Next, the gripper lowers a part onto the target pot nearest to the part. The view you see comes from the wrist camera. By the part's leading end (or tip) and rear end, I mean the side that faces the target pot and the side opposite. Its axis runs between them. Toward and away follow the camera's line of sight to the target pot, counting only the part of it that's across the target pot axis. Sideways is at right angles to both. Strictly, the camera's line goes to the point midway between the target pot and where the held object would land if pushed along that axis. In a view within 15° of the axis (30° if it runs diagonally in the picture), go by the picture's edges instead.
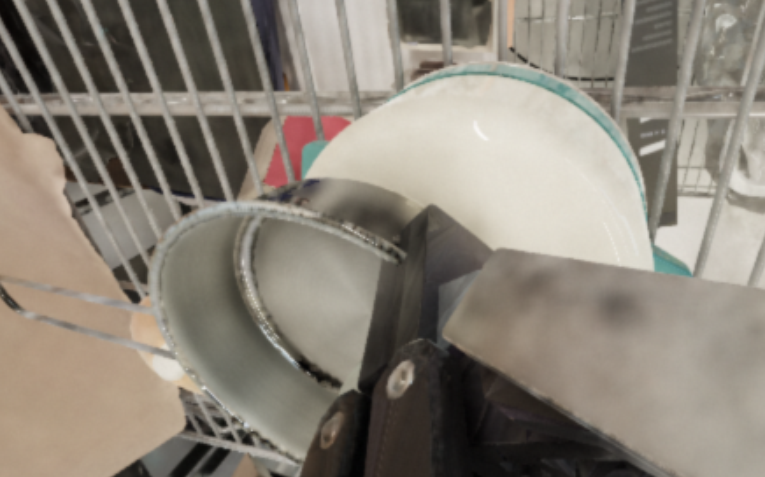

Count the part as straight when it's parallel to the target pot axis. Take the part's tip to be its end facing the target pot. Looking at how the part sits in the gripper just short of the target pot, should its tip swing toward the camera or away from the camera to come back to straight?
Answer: Its tip should swing 3° away from the camera.
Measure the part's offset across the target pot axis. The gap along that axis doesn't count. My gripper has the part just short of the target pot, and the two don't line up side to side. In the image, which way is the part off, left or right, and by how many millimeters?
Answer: Left, 19.9 mm
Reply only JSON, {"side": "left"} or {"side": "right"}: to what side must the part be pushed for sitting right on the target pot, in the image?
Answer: {"side": "right"}
